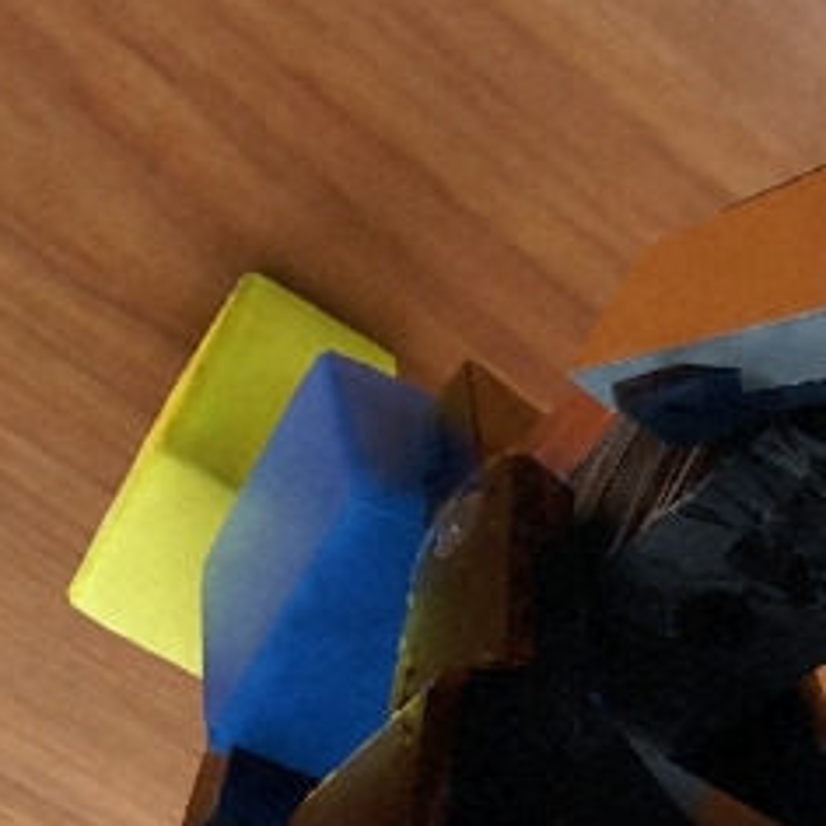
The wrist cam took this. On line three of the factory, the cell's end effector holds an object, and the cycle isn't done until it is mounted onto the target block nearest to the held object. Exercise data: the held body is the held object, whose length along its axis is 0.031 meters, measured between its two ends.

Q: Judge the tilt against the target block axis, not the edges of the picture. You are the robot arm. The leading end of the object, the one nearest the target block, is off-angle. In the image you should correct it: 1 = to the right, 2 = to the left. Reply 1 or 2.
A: 1

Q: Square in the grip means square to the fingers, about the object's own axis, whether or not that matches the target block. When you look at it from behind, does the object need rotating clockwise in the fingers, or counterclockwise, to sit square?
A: clockwise

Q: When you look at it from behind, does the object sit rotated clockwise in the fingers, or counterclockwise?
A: counterclockwise

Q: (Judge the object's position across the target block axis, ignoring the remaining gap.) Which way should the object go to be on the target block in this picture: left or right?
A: left

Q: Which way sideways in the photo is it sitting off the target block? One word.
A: right

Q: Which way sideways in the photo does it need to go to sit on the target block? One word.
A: left

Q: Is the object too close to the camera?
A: Yes.

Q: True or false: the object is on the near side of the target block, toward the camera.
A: True

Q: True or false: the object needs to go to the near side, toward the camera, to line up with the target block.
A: False

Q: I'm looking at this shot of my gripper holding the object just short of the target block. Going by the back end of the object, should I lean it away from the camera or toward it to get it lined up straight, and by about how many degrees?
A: Away from the camera, 5°

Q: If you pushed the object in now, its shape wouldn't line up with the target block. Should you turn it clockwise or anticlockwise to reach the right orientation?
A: Turn it clockwise.

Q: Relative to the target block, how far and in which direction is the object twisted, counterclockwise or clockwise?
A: It's twisted 3° counterclockwise.

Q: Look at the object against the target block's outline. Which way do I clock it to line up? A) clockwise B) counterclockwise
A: A
